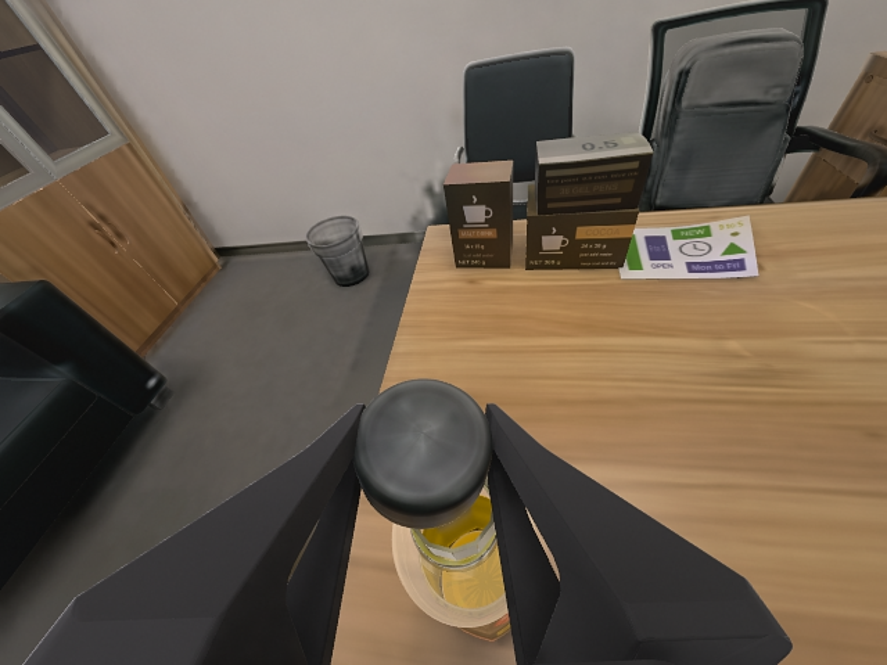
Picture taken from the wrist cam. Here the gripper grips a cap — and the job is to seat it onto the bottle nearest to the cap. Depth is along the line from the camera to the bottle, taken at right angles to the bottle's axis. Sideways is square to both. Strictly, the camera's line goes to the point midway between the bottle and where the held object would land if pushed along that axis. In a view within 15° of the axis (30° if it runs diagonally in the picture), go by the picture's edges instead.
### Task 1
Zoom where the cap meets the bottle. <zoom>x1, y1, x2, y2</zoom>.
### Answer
<zoom>290, 380, 520, 610</zoom>
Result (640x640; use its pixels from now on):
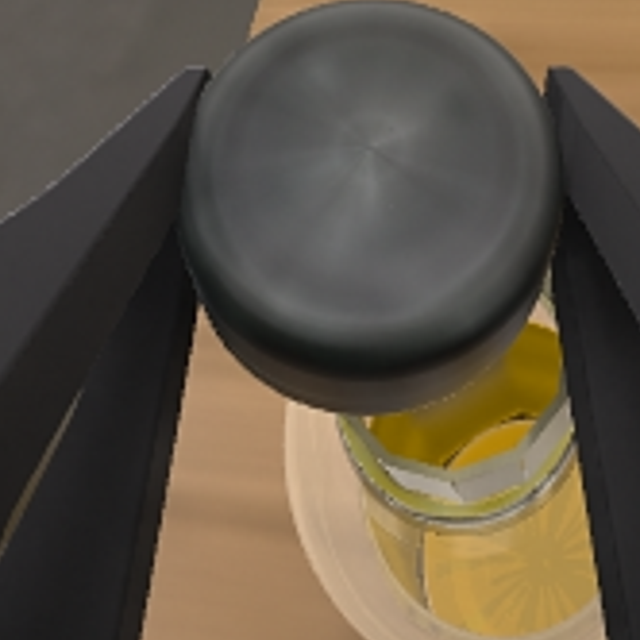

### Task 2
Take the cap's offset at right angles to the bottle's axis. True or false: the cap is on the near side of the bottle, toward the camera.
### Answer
False

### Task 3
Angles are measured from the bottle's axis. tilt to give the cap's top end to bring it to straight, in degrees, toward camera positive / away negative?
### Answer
-5°

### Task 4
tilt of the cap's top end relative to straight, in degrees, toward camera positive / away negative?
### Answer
+5°

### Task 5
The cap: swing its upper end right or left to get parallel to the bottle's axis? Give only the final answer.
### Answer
left

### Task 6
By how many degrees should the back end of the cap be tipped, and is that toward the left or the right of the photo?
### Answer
9°, toward the left.
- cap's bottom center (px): x=372, y=217
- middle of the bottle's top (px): x=449, y=335
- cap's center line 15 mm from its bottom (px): x=371, y=161
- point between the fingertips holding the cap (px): x=379, y=106
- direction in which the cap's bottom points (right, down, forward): [-0.03, 0.67, 0.74]
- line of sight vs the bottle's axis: 18 degrees
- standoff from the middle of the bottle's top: 35.4 mm
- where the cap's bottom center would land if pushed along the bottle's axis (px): x=418, y=317
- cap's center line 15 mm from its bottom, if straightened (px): x=345, y=160
